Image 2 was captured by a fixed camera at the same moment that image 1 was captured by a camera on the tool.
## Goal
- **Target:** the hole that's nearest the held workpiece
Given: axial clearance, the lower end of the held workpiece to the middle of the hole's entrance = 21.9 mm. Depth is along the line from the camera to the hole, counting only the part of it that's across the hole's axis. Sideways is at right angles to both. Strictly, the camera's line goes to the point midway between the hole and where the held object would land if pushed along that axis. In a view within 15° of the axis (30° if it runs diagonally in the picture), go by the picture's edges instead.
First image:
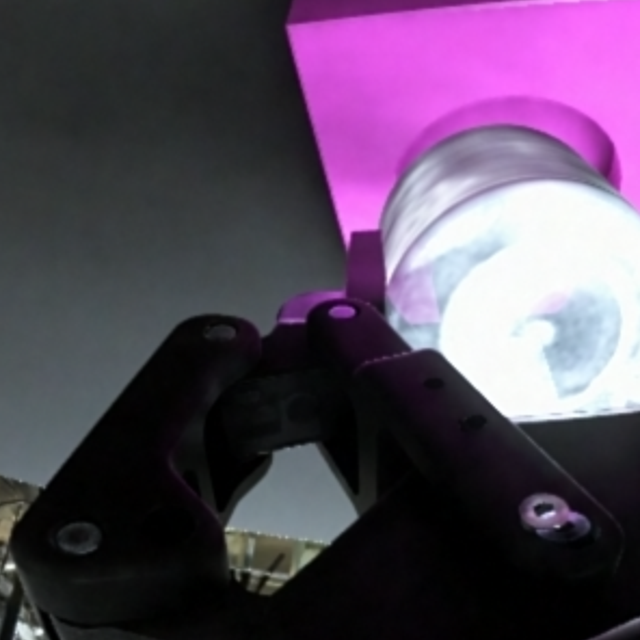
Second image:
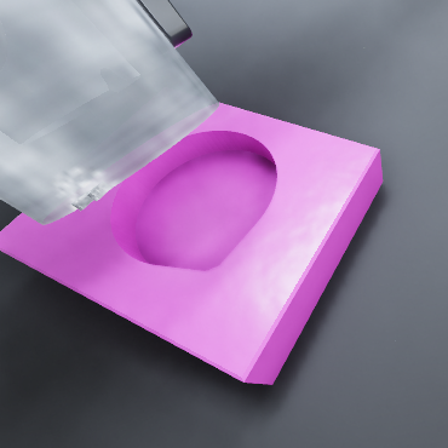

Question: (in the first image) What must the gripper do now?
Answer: Swing the held workpiece's rear end 7.3° to the left and 27.0° away from the viewer, pivoting on its leading end. Shift the held workpiece 4.1 mm to the right and 2.7 mm away from the viewer. Then slide it straight in.
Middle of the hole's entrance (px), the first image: (502, 195)
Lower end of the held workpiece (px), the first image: (490, 250)
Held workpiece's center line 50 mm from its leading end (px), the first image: (530, 344)
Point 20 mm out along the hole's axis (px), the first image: (507, 250)
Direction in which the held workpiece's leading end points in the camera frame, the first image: [-0.04, -0.24, 0.97]
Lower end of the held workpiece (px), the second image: (135, 158)
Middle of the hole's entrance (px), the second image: (196, 194)
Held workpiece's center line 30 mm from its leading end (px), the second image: (16, 53)
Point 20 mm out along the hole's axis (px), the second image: (156, 155)
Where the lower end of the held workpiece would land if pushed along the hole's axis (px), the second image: (183, 200)
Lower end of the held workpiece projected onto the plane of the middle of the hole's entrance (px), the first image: (485, 189)

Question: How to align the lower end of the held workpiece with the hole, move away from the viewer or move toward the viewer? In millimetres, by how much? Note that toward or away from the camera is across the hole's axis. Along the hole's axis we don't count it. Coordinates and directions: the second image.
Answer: Toward, 1.4 mm

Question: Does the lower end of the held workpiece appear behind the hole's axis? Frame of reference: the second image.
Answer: Yes
